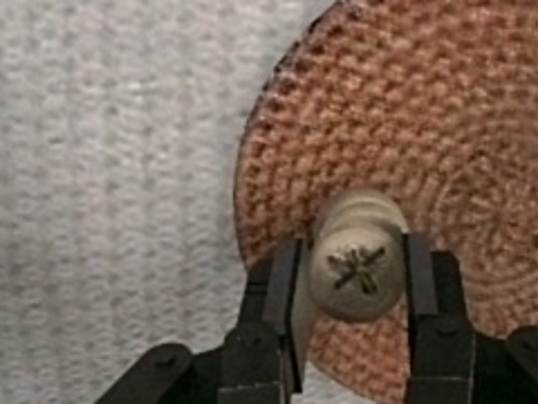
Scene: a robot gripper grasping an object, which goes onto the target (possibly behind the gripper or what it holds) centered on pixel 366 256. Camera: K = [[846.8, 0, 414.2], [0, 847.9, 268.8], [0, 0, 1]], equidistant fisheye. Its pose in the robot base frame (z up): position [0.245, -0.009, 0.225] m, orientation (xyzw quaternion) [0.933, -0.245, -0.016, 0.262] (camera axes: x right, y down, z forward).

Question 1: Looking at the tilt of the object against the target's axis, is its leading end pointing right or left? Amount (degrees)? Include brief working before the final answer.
Leading end at [356, 268]
10 mm back along its center line: [354, 280]
If it were straight, that would be at [357, 288]
The difference has a component of 2.3 px left
At about 3.95 px/mm, that's 2.3 / 3.95 = 0.6 mm
Its tail end leans asin(0.6 / 10) = 3° that way, so its leading end points right
Answer: right, 3°
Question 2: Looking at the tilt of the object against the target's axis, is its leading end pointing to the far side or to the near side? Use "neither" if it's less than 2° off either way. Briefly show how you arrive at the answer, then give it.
If it were straight, the object would be seen about 30° from end-on
It's seen about 17° from end-on
Its tail end leans 30 - 17 = 13° to the near side, so its leading end points to the far side
Answer: far side
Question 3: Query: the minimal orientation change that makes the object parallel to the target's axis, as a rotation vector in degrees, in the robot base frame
[13, -3, 0]
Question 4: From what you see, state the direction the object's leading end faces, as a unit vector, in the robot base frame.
[-0.04, -0.23, -0.97]
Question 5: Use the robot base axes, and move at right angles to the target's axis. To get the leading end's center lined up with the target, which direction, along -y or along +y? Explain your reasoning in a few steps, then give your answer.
Move right ≈ 3.0 mm, along [0.90, -0.43, 0.00]
Move to the far side ≈ 0.6 mm, along [-0.43, -0.90, 0.00]
y: 3.0 × -0.43 + 0.6 × -0.9 = -1.8 mm
Answer: -y
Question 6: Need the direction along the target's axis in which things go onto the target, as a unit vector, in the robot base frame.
[0.00, 0.00, -1.00]
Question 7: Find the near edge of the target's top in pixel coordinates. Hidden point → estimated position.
[362, 214]
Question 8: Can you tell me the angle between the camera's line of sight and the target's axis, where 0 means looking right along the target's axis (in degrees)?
29°
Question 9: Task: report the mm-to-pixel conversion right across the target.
3.7
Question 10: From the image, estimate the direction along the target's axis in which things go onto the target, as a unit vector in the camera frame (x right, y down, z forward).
[-0.10, -0.50, 0.86]
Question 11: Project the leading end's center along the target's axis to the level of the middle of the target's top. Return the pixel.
[355, 255]
